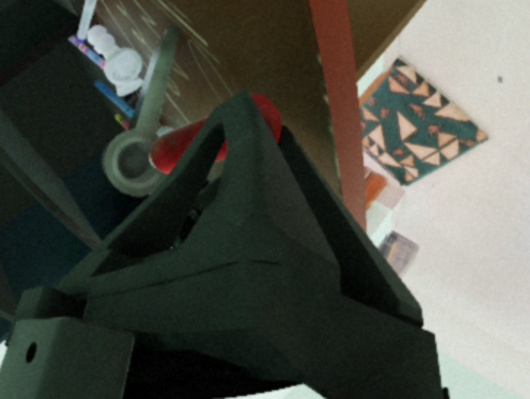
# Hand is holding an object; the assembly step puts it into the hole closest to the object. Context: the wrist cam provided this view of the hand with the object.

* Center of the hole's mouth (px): (137, 162)
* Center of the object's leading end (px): (156, 158)
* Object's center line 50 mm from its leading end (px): (235, 130)
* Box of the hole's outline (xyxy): [117, 141, 158, 183]
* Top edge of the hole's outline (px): (138, 141)
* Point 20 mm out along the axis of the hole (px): (143, 163)
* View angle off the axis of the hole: 7°

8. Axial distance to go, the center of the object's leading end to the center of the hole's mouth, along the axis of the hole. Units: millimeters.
Can't tell exactly when looking along the axis: probably 2 to 21 mm. A side view would help.
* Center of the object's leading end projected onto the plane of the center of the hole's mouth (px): (155, 158)
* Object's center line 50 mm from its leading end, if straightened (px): (182, 159)
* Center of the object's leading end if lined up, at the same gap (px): (139, 162)

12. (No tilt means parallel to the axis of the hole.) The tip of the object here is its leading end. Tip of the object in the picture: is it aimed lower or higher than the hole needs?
lower

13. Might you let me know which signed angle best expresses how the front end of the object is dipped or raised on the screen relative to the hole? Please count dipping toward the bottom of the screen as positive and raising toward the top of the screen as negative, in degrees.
+12°

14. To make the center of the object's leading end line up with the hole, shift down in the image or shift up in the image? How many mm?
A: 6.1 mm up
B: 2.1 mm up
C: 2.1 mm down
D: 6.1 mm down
C

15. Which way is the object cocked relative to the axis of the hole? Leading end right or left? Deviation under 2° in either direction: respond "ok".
Left

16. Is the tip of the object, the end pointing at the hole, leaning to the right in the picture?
No
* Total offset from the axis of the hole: 8.1 mm
